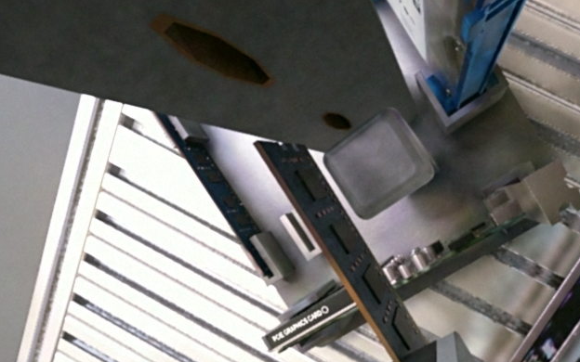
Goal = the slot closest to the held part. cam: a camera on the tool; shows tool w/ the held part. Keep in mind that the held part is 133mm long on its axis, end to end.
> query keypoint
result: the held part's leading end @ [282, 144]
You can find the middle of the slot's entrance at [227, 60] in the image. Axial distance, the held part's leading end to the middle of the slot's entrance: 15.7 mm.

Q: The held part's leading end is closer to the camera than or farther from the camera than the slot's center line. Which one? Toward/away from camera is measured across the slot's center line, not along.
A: farther
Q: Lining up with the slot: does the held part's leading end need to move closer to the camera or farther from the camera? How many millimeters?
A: 14 mm closer
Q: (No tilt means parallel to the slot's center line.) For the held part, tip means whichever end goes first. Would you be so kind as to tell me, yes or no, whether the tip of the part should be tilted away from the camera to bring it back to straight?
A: Yes
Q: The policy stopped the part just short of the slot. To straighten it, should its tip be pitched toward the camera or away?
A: Its tip should be pitched away from the camera.
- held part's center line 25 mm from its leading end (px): [336, 229]
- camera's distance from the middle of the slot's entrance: 9.2 cm
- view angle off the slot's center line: 60°
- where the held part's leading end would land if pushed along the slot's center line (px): [247, 89]
